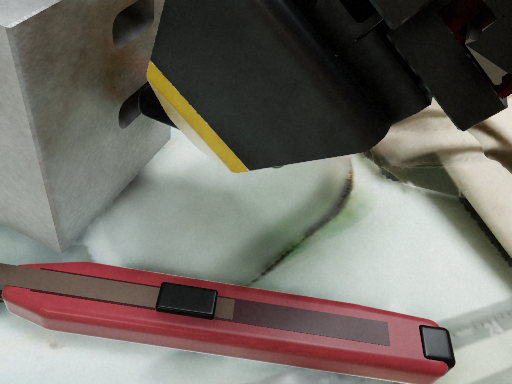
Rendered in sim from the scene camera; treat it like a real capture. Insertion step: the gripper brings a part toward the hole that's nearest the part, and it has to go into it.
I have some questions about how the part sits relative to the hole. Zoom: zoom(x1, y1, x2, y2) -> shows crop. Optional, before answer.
zoom(80, 60, 210, 190)
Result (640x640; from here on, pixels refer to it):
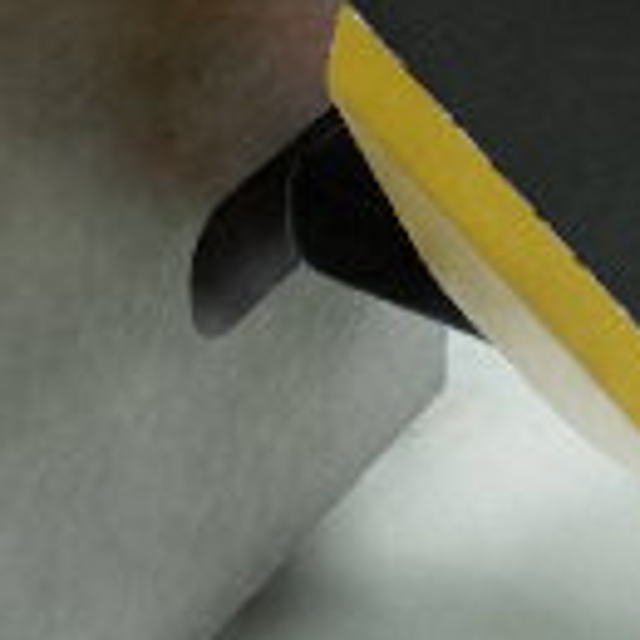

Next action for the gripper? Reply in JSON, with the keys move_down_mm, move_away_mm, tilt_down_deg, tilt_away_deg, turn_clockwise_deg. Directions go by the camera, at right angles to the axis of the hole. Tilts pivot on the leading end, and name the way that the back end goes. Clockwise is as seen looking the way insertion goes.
{"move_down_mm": 6.0, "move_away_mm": -5.1, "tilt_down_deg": 1, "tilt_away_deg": 0, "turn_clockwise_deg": -4}

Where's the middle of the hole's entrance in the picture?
(281, 216)

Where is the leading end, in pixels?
(346, 148)

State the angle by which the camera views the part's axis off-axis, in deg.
64.2

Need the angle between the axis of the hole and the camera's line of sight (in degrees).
63.4

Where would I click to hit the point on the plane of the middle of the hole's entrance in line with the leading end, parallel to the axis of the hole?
(344, 148)
